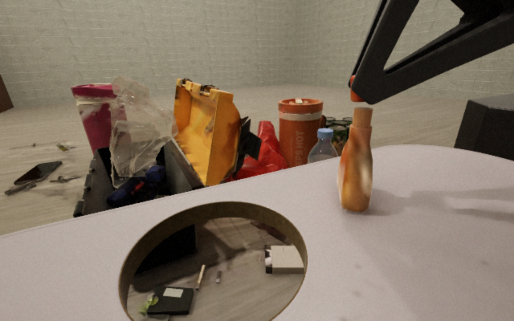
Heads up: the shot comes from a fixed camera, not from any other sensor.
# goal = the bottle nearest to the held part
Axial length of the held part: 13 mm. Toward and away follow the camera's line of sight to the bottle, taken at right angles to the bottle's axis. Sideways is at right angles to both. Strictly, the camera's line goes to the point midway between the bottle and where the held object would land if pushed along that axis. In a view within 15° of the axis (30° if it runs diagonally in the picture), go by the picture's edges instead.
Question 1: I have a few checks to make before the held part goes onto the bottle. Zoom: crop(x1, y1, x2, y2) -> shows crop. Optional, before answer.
crop(320, 50, 420, 150)
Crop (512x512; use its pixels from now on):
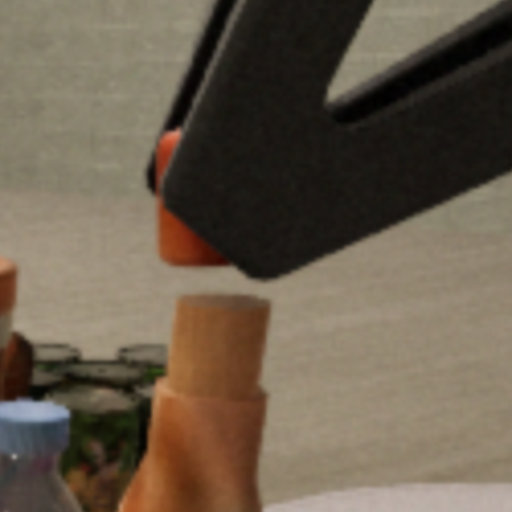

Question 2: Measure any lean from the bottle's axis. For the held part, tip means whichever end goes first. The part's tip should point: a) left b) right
a

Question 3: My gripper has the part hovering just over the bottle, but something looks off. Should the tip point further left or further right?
Further left.

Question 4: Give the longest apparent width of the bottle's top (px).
95 px

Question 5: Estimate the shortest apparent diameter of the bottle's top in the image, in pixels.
16 px

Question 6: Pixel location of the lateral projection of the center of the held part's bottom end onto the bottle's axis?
[228, 263]

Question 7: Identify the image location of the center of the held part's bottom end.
[221, 257]

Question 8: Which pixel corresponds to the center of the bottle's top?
[223, 300]

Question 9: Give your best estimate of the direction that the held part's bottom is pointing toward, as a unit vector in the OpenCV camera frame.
[0.17, 0.91, 0.36]

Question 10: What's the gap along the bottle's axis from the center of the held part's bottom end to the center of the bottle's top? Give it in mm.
4 mm

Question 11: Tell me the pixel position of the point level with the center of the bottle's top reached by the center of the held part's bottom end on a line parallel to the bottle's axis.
[216, 293]

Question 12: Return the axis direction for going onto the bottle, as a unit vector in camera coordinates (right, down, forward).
[0.03, 0.92, 0.38]

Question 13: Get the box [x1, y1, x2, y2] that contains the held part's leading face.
[157, 244, 286, 270]

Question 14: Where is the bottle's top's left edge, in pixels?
[175, 298]

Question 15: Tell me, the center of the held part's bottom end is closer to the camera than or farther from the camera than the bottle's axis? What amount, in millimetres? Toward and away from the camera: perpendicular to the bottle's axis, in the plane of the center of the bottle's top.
Unclear from this view: somewhere between 3 mm closer and 7 mm farther. I'd look again from closer, or from another side.
